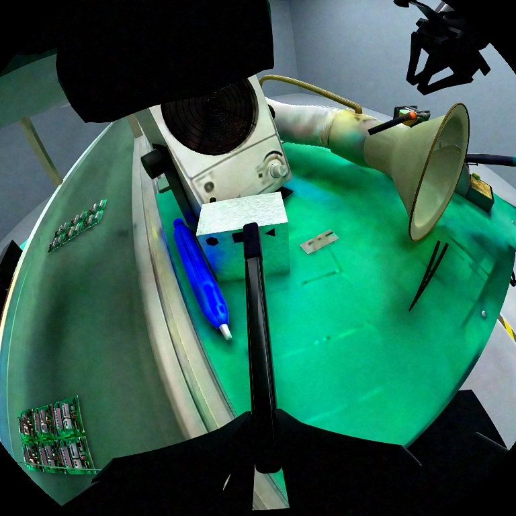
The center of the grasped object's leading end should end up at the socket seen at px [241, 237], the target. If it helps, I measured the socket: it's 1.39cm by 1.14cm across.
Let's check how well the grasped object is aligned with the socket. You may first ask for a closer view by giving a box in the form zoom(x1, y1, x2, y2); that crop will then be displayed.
zoom(200, 170, 300, 270)
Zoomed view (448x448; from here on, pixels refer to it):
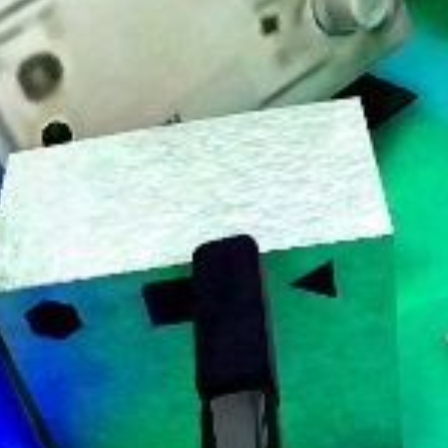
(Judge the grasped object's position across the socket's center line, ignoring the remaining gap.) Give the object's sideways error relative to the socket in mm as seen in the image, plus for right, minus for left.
+9.0 mm
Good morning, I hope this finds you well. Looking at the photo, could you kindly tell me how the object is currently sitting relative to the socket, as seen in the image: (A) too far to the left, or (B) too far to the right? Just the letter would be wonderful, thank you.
B
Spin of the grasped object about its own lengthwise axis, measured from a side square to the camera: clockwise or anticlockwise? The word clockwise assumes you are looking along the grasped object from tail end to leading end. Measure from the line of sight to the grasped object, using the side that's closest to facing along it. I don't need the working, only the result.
anticlockwise
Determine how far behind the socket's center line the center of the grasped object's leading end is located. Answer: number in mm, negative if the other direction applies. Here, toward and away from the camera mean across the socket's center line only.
-14.4
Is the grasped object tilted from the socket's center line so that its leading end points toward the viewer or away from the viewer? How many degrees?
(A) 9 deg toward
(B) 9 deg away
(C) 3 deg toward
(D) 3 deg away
D
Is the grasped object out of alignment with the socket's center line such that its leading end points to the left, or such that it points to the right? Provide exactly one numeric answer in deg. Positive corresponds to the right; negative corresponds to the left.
0
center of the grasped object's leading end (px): [228, 254]
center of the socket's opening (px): [183, 300]
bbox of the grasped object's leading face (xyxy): [191, 227, 264, 279]
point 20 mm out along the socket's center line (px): [184, 376]
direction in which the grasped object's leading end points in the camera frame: [-0.06, -0.73, 0.68]
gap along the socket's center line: 2.4 mm
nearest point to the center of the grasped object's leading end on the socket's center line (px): [183, 309]
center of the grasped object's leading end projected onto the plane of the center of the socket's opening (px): [227, 245]
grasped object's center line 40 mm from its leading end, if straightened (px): [238, 422]
